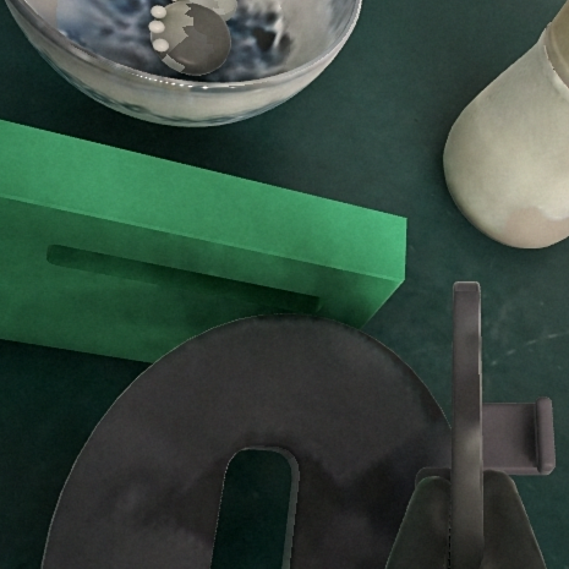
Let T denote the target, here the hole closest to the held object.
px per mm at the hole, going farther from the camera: 2.0
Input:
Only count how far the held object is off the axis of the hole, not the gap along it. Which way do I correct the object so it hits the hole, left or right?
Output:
left
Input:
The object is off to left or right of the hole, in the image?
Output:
Right
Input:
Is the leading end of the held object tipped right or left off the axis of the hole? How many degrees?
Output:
1 degree left
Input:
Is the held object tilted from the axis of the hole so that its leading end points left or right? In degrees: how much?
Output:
1 degree left
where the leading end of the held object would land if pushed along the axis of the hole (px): [310, 301]
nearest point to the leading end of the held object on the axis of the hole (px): [188, 297]
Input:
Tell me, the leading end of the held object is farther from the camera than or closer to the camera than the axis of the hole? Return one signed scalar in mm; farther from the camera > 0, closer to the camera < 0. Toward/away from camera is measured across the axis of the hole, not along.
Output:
2.6
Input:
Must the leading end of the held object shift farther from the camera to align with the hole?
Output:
no
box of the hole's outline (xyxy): [46, 242, 328, 315]
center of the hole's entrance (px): [192, 281]
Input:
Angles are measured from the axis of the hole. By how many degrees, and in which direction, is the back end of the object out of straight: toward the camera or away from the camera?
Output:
9°, away from the camera
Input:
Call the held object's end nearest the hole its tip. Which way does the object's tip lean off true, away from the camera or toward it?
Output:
Toward
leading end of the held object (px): [308, 317]
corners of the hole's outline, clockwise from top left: [47, 242], [328, 298], [316, 315], [46, 263]
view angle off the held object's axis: 74 degrees
